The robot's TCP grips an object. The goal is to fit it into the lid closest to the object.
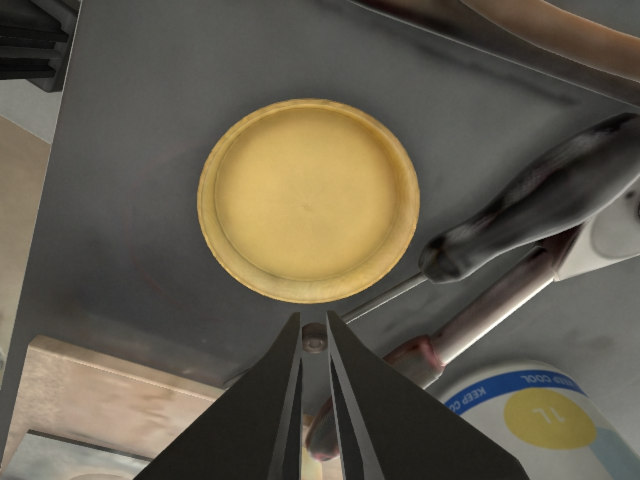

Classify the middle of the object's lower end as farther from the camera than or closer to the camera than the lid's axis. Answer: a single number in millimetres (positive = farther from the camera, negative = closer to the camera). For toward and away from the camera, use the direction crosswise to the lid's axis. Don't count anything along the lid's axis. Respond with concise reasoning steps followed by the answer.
Leading end at (314, 331), lid at (310, 219)
Gap along the axis ≈ 31.3 mm
Pushed straight in, it lands at (312, 281)
Its miss has a component of 62.6 px farther from the camera
Scale that way ≈ 1.93 px/mm
Offset = 62.6 / 1.93 = 32.4 mm
=> +32.4
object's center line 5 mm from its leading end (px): (315, 342)
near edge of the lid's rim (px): (304, 103)
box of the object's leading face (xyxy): [299, 321, 329, 340]
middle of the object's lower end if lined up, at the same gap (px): (313, 259)
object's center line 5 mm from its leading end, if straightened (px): (314, 341)
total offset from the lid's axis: 32.5 mm
